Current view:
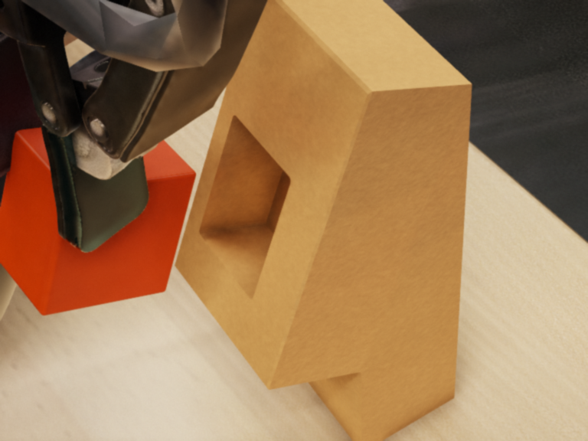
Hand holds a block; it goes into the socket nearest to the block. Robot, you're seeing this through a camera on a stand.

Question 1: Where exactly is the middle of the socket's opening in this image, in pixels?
[242, 207]
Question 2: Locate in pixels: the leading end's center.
[153, 203]
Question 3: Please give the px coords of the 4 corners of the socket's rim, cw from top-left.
[233, 113], [291, 179], [251, 300], [198, 233]
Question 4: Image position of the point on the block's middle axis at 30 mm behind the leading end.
[49, 220]
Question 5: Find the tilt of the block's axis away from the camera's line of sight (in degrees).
58°
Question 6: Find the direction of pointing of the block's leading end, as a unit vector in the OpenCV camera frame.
[0.78, -0.14, 0.60]
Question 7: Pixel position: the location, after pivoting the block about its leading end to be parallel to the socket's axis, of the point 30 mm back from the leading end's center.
[46, 216]
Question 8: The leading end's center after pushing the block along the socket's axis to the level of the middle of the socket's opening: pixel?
[227, 195]
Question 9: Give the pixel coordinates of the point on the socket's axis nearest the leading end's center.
[168, 216]
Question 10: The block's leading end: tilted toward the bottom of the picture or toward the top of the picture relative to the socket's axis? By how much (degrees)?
Up, 2°
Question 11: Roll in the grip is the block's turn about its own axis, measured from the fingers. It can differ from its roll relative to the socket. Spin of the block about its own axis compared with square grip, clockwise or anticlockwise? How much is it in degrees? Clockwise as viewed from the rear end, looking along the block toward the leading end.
Clockwise, 3°
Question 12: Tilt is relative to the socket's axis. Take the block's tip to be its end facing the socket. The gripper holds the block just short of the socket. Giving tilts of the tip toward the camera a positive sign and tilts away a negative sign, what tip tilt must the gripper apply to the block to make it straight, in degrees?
+3°
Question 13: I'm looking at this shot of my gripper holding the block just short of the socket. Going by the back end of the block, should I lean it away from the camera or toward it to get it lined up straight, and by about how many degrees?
Away from the camera, 3°
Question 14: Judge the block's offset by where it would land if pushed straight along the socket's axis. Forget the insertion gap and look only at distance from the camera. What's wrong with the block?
Too far from the camera.
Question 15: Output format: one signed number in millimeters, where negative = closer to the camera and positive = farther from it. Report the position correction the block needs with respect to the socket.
-6.8
